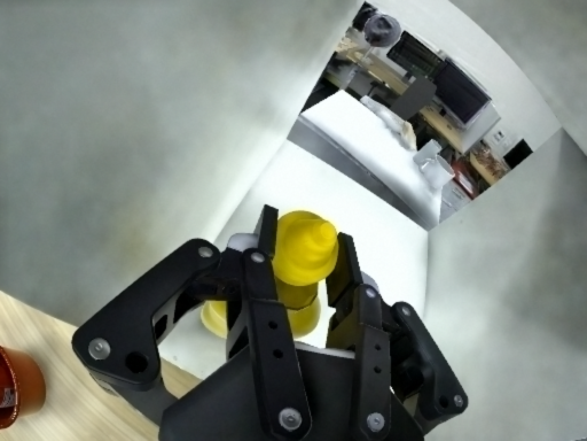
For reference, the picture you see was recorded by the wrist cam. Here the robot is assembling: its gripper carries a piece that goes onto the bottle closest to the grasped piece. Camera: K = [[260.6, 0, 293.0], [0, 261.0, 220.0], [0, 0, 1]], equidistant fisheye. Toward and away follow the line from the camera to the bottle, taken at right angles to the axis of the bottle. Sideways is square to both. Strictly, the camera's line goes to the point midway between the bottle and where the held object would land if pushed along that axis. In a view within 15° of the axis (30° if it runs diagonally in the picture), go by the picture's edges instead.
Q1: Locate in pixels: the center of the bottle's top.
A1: (293, 282)
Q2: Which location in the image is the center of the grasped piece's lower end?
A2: (298, 250)
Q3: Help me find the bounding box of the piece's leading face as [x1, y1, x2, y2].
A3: [263, 217, 329, 286]
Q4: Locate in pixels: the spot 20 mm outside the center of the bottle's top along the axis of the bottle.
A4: (308, 270)
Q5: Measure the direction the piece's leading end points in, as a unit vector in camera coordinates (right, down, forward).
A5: [-0.34, 0.34, 0.88]
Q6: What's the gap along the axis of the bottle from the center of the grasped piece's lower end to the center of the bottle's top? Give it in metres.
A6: 0.0118 m
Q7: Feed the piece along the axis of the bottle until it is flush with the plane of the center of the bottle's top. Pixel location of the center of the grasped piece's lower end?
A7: (290, 258)
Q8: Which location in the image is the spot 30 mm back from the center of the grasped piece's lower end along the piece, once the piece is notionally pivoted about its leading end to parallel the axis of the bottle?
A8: (325, 223)
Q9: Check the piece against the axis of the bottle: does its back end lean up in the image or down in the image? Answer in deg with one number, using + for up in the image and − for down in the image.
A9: -5
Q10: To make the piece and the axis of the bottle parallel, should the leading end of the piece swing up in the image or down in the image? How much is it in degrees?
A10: Down, 5°
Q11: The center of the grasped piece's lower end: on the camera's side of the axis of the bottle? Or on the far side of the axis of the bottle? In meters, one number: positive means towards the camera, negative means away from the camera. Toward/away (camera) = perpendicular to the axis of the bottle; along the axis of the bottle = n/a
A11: -0.0089
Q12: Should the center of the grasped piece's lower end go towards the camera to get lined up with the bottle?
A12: Yes
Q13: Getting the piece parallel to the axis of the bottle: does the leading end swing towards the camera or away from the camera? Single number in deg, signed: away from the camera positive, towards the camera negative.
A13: -9
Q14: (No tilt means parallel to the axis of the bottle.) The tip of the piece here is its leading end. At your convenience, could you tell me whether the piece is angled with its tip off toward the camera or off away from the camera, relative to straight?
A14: Away
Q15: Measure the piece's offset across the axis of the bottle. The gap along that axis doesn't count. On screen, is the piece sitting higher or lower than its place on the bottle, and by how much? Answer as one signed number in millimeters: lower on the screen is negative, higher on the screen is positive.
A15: +11.0 mm
